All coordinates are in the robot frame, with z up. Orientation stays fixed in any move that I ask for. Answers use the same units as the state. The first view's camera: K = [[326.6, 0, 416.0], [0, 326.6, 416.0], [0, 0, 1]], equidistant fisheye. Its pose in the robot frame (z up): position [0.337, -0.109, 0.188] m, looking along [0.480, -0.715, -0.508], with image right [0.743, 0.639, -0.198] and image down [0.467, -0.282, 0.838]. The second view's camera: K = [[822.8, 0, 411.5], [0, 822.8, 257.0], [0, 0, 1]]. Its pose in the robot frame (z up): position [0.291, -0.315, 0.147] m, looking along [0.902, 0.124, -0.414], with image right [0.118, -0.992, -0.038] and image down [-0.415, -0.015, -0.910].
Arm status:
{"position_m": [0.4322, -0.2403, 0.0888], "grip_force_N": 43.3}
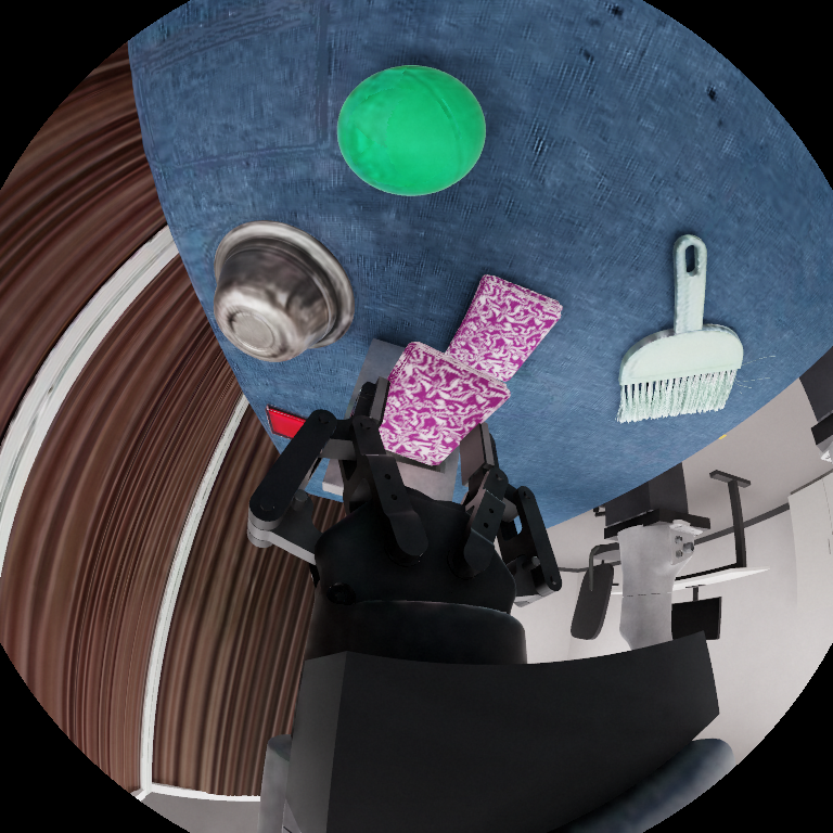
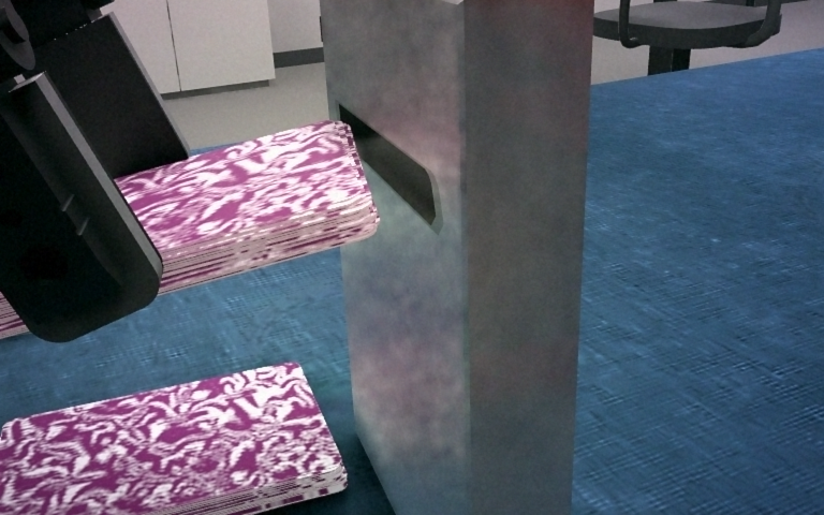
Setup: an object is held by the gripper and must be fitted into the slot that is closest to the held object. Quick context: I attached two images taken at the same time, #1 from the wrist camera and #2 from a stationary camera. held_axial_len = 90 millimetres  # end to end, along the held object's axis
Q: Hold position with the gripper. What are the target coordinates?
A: [0.4322, -0.2403, 0.0888]
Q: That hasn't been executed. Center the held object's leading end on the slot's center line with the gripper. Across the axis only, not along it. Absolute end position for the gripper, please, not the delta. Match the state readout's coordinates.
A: [0.4349, -0.2390, 0.0899]
